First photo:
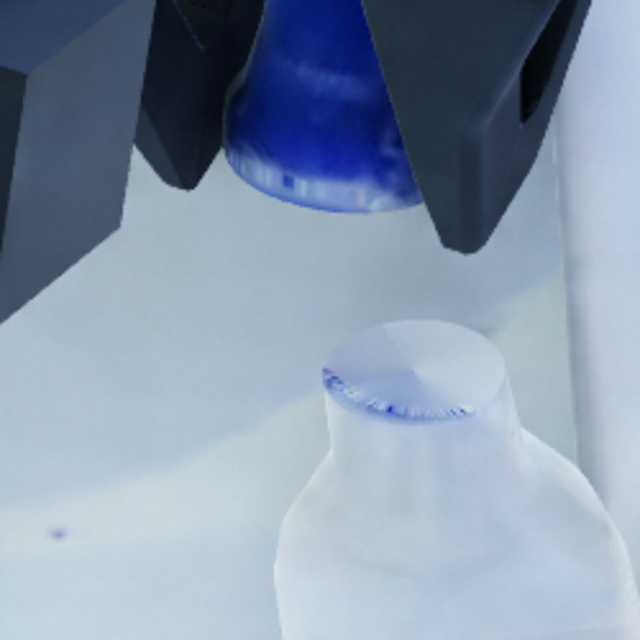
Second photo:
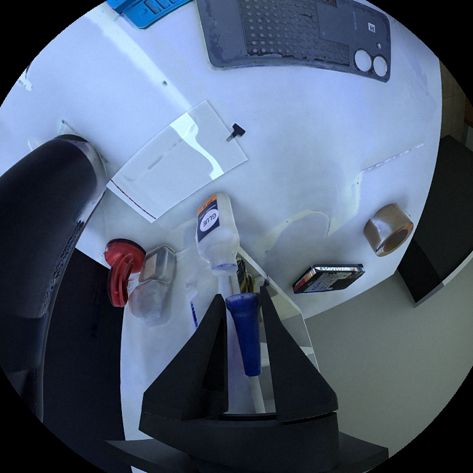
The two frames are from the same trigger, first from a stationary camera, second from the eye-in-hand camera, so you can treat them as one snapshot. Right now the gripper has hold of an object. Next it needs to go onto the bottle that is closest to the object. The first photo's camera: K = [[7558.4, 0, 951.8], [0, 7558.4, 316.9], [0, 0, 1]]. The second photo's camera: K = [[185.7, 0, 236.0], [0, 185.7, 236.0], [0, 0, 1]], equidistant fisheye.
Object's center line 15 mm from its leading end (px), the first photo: (347, 19)
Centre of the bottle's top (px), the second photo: (224, 270)
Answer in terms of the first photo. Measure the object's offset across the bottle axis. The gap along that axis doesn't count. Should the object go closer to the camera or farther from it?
Closer
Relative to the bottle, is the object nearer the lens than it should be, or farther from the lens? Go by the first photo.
Farther
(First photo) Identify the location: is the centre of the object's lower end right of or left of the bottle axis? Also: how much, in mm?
Left, 5 mm
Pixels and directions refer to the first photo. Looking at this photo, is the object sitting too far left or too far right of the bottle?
It's sitting too far left.
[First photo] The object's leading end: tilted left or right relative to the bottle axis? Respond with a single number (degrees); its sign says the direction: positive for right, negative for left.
-7.0
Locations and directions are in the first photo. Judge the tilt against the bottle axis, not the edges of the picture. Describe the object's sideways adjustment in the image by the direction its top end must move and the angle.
Left, 7.0°
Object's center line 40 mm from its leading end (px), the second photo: (252, 360)
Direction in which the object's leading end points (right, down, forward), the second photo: [-0.13, -0.83, 0.55]
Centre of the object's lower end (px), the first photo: (340, 159)
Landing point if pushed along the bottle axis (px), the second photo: (237, 271)
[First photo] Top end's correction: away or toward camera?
toward
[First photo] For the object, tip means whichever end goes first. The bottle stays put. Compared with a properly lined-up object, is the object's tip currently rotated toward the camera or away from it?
The tip is rotated 6.5° toward the camera.
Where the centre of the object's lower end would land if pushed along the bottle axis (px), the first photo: (355, 329)
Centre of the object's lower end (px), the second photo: (242, 297)
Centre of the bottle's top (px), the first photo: (414, 371)
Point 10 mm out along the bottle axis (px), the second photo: (226, 283)
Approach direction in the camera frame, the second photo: [-0.16, -0.72, 0.67]
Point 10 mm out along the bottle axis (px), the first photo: (407, 287)
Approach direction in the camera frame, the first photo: [0.02, 0.80, 0.60]
